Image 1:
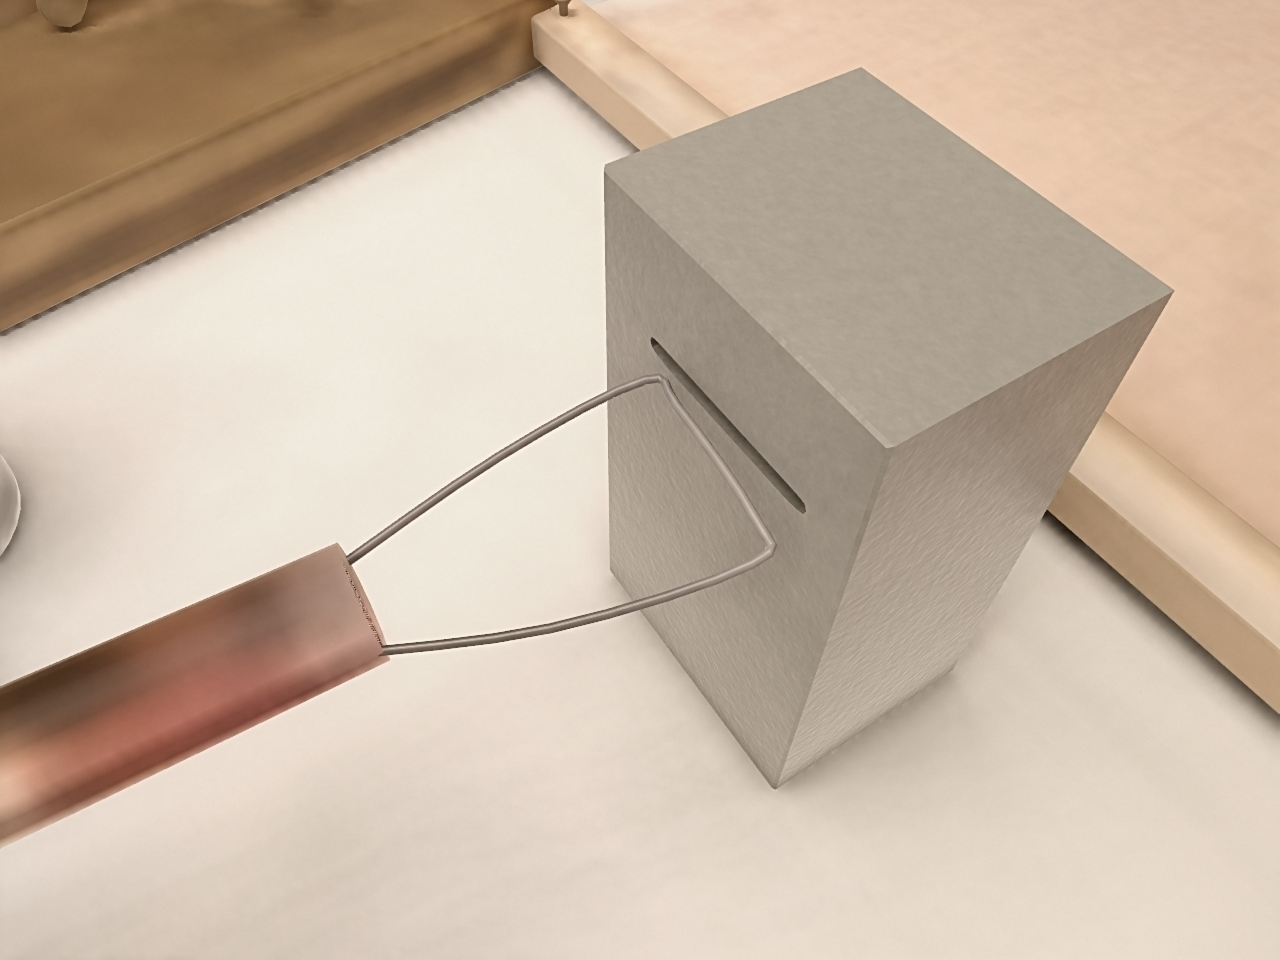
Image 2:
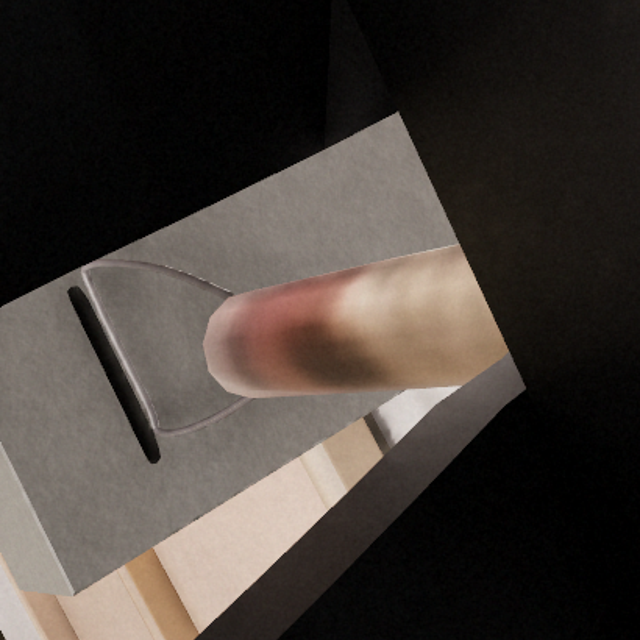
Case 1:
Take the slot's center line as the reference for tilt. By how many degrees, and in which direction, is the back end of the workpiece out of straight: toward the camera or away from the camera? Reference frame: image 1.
8°, away from the camera

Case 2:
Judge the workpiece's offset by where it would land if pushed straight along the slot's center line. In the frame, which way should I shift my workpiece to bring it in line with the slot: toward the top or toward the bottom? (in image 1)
top

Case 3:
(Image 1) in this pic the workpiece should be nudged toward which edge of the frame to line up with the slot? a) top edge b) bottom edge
a

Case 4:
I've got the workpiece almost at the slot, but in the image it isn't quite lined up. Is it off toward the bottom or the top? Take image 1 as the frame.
bottom

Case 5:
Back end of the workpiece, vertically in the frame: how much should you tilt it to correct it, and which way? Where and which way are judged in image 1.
3°, down
